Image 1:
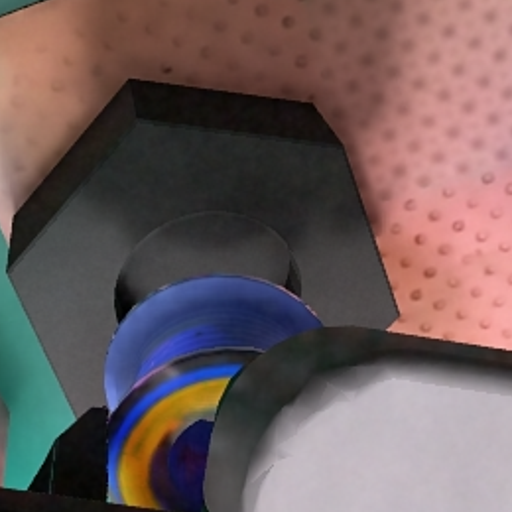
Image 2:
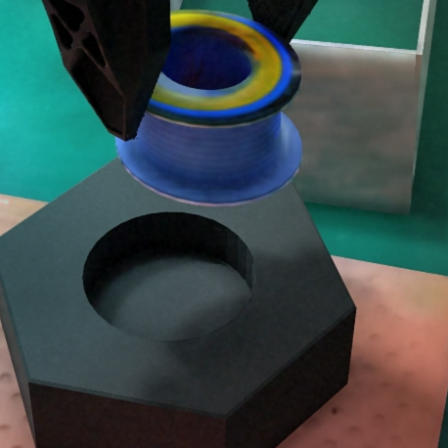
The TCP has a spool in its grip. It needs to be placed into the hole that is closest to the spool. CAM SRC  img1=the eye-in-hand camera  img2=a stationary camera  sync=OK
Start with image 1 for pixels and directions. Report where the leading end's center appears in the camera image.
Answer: (219, 374)

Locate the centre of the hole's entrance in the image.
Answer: (208, 295)

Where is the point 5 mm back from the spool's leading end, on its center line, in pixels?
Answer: (220, 390)

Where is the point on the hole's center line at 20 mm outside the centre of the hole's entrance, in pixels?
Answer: (221, 343)

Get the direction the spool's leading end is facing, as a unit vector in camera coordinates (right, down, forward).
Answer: [0.04, -0.29, 0.96]

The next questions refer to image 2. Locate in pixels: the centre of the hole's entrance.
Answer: (169, 273)

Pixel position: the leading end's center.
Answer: (209, 146)

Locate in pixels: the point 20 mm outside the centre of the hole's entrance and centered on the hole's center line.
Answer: (168, 216)

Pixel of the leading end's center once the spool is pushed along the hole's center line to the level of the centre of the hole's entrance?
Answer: (207, 278)

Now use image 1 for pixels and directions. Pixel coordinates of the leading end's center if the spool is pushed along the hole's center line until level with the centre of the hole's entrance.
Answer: (191, 262)

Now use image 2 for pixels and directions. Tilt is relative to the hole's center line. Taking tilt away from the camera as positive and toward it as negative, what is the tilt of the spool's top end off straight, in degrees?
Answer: +5°

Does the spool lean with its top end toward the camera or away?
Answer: away

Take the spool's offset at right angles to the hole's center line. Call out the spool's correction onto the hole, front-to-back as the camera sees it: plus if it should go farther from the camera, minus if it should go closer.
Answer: +1.6 mm

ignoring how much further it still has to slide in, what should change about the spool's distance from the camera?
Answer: make it farther

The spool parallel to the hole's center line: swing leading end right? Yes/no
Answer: Yes

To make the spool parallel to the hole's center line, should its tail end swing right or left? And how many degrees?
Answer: 4° left
